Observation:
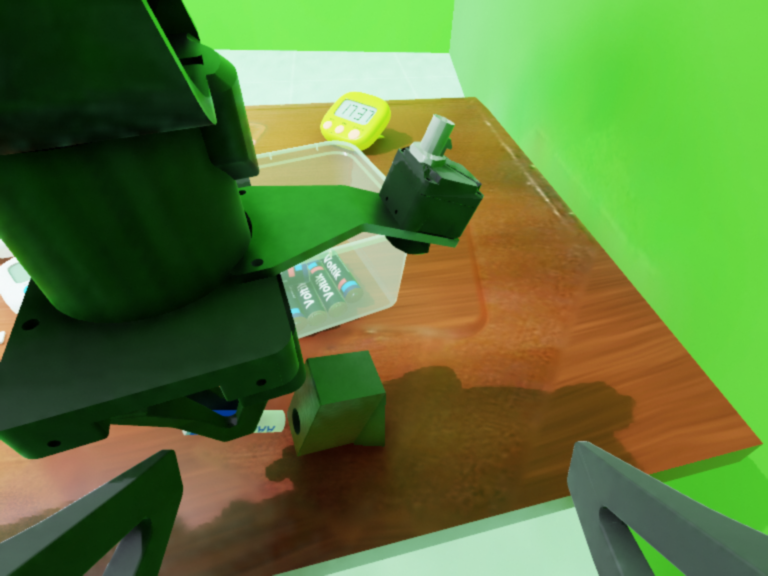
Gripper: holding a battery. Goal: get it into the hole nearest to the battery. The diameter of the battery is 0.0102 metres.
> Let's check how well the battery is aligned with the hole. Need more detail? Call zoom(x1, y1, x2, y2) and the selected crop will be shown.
zoom(230, 360, 330, 460)
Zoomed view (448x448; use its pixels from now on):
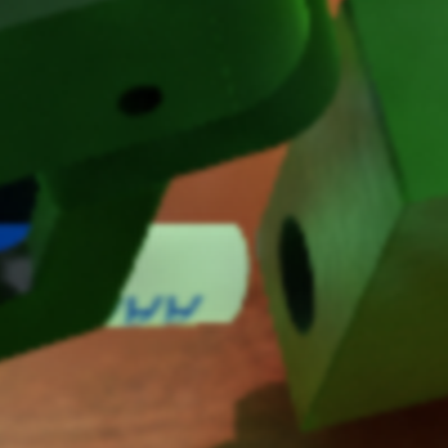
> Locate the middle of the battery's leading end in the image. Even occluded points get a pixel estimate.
(232, 272)
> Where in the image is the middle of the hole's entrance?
(296, 275)
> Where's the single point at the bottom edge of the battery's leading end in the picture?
(231, 321)
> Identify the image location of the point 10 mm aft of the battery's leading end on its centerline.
(143, 274)
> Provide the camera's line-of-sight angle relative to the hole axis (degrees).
75 degrees
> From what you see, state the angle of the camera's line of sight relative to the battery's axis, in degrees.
67 degrees
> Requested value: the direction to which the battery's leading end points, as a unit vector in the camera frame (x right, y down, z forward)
[0.81, 0.16, 0.56]
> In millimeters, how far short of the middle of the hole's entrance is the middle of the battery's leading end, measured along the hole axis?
5.7 mm
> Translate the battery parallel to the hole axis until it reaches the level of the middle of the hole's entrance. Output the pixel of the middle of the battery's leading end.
(283, 262)
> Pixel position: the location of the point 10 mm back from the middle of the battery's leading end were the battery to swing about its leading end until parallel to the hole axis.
(140, 291)
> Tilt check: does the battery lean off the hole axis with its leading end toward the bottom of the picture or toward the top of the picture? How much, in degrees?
Down, 10 degrees
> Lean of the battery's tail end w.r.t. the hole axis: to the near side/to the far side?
Near side
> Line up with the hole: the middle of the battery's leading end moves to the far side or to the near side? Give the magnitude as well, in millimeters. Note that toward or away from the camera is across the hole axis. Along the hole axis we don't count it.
Near side, 4.5 mm
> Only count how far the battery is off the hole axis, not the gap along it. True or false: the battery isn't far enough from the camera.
False
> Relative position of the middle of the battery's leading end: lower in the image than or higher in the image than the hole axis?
Higher
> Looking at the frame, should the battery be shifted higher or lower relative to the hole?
Lower
